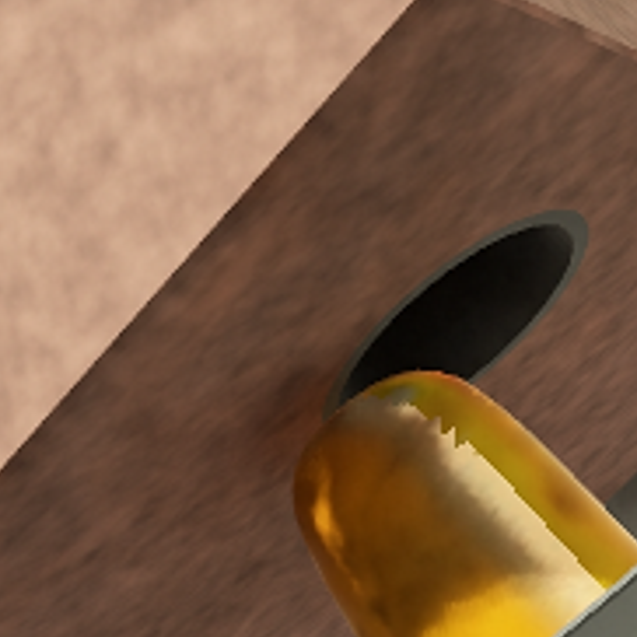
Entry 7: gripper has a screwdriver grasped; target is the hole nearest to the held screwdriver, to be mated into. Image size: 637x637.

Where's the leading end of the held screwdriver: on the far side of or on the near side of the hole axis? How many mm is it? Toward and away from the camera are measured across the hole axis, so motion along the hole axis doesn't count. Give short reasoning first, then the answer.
Leading end at (348, 409), hole at (456, 331)
Gap along the axis ≈ 1.7 mm
Pushed straight in, it lands at (336, 394)
Its miss has a component of 27.7 px to the near side
Scale that way ≈ 4.01 px/mm
Offset = 27.7 / 4.01 = 6.9 mm
=> Near side, 6.9 mm
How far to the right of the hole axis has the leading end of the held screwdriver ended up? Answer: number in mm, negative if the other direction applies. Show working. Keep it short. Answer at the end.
Leading end at (348, 409), hole at (456, 331)
Gap along the axis ≈ 1.7 mm
Pushed straight in, it lands at (336, 394)
Its miss has a component of 133.3 px left
Scale that way ≈ 11.81 px/mm
Offset = 133.3 / 11.81 = 11.3 mm
=> -11.3
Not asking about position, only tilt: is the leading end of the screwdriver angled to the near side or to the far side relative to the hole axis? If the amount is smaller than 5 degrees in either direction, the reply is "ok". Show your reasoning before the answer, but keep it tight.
Leading end at (348, 409)
10 mm back along its center line: (422, 502)
If it were straight, that would be at (420, 499)
The difference has a component of 5.4 px to the far side
At about 3.5 px/mm, that's 5.4 / 3.5 = 1.5 mm
Its back end leans asin(1.5 / 10) = 9° that way, so its leading end points to the near side
=> Near side
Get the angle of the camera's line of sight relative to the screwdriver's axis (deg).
79 degrees
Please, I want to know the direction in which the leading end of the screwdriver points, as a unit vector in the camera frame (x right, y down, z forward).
[-0.62, -0.77, 0.14]
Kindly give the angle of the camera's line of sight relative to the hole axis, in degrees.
71 degrees
